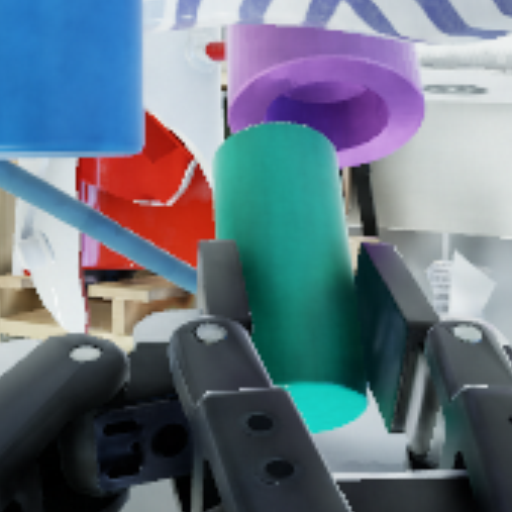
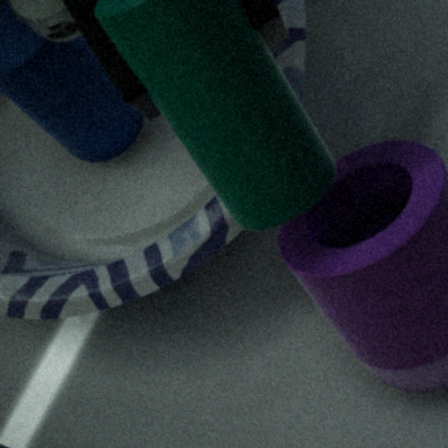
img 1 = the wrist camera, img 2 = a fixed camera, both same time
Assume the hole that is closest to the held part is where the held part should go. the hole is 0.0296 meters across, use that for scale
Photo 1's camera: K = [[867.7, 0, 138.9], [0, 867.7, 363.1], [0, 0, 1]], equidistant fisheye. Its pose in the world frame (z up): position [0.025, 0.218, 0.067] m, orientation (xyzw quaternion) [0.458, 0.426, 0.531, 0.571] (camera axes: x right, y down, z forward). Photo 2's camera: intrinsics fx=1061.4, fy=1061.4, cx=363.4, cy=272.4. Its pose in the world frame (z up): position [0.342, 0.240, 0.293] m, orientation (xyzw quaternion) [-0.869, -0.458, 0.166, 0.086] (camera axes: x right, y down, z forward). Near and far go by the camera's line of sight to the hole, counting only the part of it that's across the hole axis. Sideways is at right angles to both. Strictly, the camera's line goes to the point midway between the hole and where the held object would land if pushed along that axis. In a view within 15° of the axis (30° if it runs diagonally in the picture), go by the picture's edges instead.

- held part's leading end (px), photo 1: (274, 160)
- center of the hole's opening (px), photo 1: (327, 118)
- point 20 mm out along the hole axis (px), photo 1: (332, 191)
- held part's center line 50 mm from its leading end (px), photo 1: (292, 362)
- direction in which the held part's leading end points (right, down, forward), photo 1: [0.00, -0.91, 0.41]
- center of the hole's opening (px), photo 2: (358, 204)
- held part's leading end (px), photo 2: (286, 193)
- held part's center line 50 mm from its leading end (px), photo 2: (175, 19)
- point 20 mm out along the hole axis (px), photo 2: (320, 146)
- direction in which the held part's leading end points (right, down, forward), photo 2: [0.45, 0.72, 0.52]
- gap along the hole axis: 13 mm
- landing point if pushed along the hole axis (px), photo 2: (312, 230)
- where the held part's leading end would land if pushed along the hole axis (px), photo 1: (272, 112)

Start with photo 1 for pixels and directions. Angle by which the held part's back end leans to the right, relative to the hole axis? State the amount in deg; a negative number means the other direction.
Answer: 3

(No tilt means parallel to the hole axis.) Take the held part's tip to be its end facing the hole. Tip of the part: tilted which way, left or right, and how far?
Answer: 3° to the left

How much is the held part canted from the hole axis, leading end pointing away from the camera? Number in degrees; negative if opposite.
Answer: 5

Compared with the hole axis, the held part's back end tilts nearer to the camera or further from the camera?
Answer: nearer

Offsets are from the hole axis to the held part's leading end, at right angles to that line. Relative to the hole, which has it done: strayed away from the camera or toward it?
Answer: toward

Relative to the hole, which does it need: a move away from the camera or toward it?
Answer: away

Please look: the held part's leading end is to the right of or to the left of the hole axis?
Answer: left
